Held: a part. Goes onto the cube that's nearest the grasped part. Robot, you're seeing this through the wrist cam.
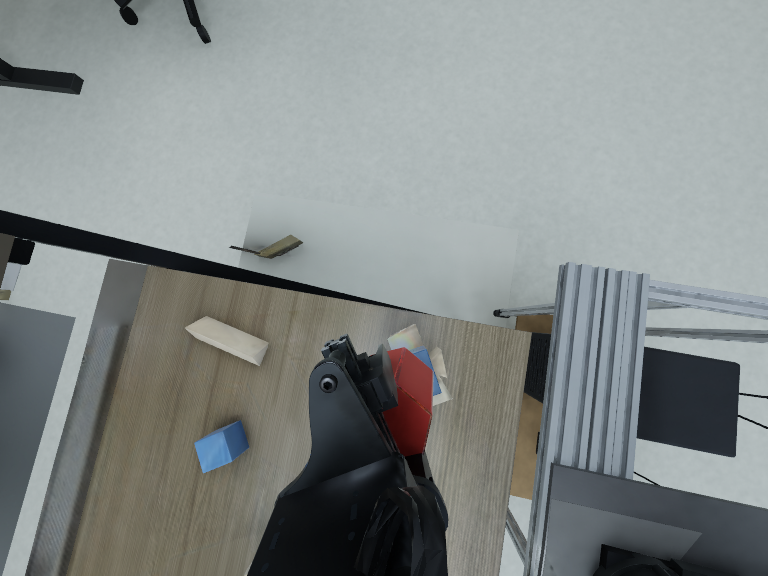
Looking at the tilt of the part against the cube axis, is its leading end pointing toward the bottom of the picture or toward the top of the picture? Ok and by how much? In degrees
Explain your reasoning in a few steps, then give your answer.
Leading end at (398, 380)
30 mm back along its center line: (390, 410)
If it were straight, that would be at (396, 392)
The difference has a component of 19.7 px toward the bottom of the picture
At about 2.07 px/mm, that's 19.7 / 2.07 = 9.5 mm
Its back end leans asin(9.5 / 30) = 18° that way, so its leading end points toward the top of the picture
Answer: 18° up
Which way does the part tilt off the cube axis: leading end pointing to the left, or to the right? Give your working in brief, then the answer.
Leading end at (398, 380)
30 mm back along its center line: (390, 410)
If it were straight, that would be at (396, 392)
The difference has a component of 6.6 px to the left
At about 1.99 px/mm, that's 6.6 / 1.99 = 3.3 mm
Its back end leans asin(3.3 / 30) = 6° that way, so its leading end points to the right
Answer: right
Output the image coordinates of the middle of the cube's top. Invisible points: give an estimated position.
(412, 378)
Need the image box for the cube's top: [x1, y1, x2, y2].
[382, 348, 442, 408]
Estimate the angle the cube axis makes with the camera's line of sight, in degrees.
11
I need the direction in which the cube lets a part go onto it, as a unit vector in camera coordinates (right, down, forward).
[0.07, 0.11, 0.99]
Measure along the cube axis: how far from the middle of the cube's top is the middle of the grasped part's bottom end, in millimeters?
Can't tell exactly when looking along the axis: roughly 7 to 28 mm. A look from the side would help.
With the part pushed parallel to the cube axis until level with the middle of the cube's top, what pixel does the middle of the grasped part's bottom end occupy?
(398, 374)
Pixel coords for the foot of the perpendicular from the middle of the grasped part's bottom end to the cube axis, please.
(412, 383)
